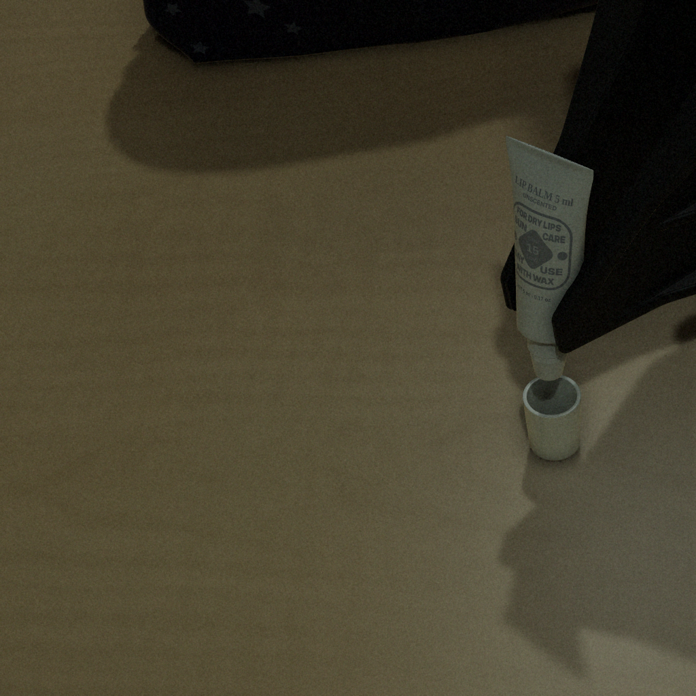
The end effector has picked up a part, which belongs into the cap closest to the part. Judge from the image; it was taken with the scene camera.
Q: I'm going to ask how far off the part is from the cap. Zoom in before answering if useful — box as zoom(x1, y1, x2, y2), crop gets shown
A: zoom(440, 240, 670, 470)
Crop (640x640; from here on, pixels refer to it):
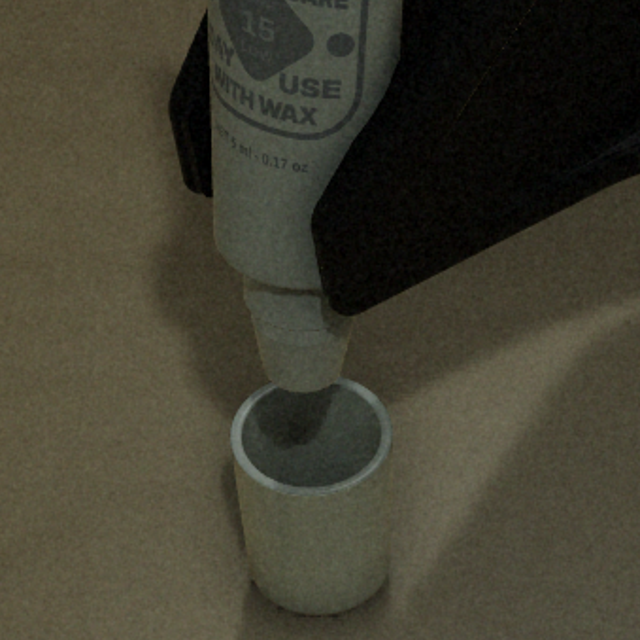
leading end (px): (302, 372)
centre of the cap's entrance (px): (311, 433)
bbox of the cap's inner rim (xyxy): [241, 382, 380, 486]
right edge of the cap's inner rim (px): (380, 428)
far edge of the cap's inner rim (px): (307, 381)
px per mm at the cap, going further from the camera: 8.1
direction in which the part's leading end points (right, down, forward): [0.08, 0.78, 0.62]
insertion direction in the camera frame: [0.15, 0.68, 0.72]
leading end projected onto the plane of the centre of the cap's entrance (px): (310, 478)
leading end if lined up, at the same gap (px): (302, 327)
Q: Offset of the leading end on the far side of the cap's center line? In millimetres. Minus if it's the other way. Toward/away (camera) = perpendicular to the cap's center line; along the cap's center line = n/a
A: -5
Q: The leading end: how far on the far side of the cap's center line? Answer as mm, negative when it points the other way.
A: -5
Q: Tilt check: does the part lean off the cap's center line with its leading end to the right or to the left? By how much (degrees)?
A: left, 4°
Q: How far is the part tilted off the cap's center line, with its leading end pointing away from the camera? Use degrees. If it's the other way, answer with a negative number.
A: -8
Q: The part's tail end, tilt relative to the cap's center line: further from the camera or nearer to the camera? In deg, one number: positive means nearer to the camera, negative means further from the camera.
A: -8
